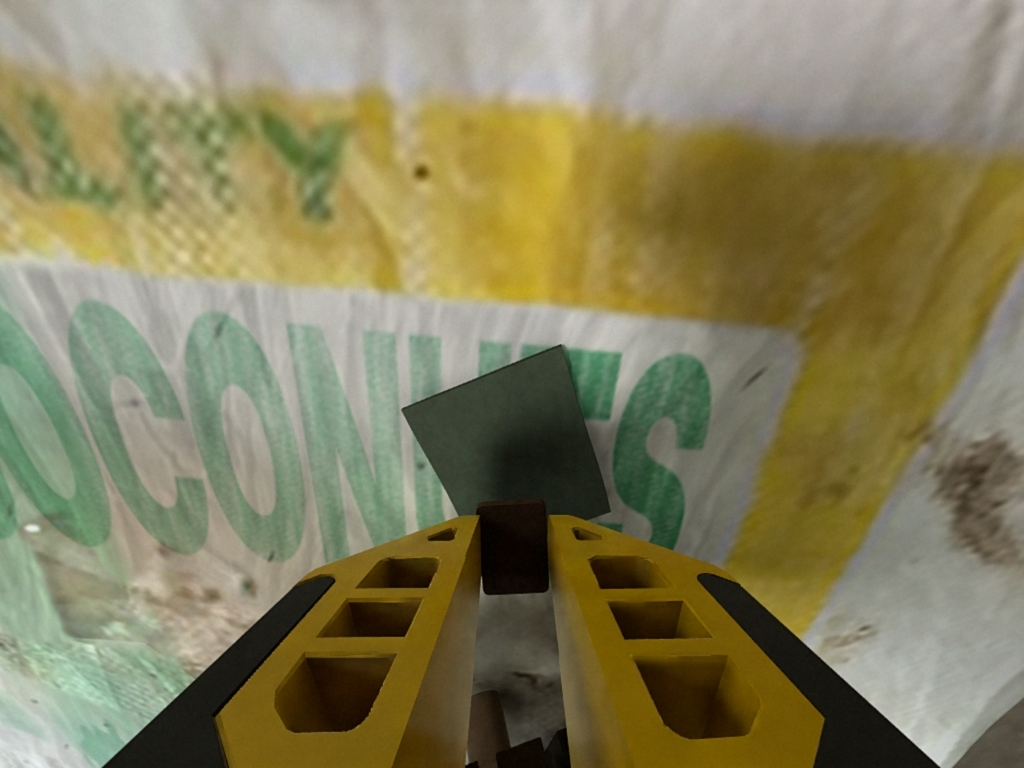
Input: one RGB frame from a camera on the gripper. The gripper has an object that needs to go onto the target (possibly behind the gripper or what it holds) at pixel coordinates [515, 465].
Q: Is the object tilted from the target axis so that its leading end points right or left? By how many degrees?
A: 1° left
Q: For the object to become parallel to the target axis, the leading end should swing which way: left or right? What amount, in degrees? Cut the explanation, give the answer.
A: 1° right
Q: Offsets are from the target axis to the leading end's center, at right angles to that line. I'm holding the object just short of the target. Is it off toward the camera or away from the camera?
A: It's off away from the camera.
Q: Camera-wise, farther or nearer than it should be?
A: Farther
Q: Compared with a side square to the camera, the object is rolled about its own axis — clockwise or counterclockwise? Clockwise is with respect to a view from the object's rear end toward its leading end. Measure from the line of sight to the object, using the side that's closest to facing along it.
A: counterclockwise
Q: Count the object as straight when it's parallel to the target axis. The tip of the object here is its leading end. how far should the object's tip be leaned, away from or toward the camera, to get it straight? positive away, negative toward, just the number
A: -10°
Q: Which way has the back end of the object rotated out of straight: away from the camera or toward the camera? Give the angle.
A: Toward the camera, 10°
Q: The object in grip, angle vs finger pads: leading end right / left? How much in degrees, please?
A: Unclear from this view: somewhere between 10° left and 18° right. I'd look again from closer, or from another side.
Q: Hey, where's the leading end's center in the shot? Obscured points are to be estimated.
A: [513, 545]
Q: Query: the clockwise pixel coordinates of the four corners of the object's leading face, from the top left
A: [476, 501], [545, 498], [548, 587], [483, 590]
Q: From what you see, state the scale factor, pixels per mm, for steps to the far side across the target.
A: 2.9
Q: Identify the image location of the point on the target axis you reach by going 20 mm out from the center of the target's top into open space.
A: [513, 514]
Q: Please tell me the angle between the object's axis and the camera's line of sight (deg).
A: 35
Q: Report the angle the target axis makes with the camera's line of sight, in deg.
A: 35
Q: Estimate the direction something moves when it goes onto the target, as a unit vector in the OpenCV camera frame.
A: [0.02, -0.40, 0.92]
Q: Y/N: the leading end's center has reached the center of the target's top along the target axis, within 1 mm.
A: no
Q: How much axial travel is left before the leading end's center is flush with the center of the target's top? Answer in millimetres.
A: 24 mm
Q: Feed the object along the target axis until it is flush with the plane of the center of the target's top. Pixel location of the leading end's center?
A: [515, 482]
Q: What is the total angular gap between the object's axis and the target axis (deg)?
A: 10
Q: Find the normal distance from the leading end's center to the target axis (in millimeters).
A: 6
